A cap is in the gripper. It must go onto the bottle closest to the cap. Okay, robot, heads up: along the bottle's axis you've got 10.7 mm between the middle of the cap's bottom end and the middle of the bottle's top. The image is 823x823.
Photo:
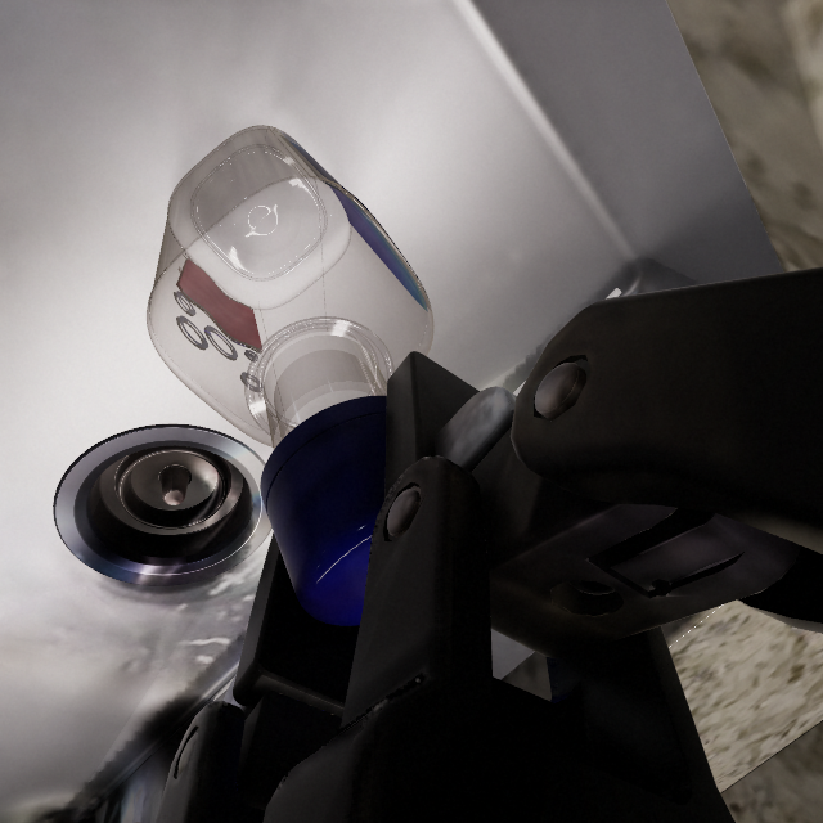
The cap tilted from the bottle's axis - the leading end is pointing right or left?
left
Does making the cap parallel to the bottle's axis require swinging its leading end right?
yes
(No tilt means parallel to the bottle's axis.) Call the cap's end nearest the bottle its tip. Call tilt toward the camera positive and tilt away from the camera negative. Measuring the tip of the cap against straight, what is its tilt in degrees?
+14°
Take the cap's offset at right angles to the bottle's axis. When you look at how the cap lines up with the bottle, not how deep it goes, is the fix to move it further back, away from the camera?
Yes
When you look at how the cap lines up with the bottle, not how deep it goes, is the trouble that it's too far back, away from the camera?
No
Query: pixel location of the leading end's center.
[351, 465]
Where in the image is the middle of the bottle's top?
[342, 440]
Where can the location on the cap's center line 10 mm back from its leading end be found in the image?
[373, 510]
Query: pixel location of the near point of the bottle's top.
[322, 385]
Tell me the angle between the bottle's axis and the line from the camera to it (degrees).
36
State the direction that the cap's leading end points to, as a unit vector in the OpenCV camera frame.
[-0.42, -0.65, 0.63]
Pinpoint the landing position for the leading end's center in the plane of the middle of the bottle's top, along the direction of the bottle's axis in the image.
[339, 431]
